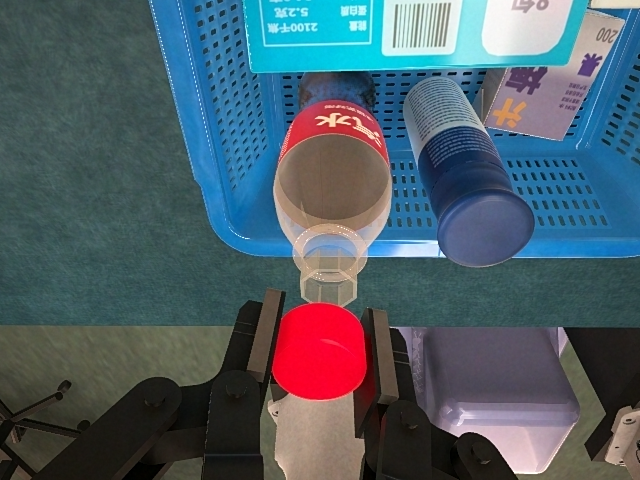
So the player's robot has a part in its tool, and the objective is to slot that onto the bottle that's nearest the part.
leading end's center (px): (320, 333)
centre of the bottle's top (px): (328, 289)
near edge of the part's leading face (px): (321, 300)
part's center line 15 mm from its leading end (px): (319, 368)
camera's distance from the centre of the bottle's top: 17.1 cm
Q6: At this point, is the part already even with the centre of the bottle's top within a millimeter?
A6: no
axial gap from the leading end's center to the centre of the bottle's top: 27.3 mm
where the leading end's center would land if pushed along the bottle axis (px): (323, 277)
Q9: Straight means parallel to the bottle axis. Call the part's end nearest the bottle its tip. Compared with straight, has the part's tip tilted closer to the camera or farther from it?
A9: Farther from the camera.
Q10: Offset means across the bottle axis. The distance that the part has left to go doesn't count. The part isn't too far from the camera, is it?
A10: No, it isn't.
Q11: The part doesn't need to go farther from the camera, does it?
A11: Yes, it does.
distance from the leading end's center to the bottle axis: 7.2 mm
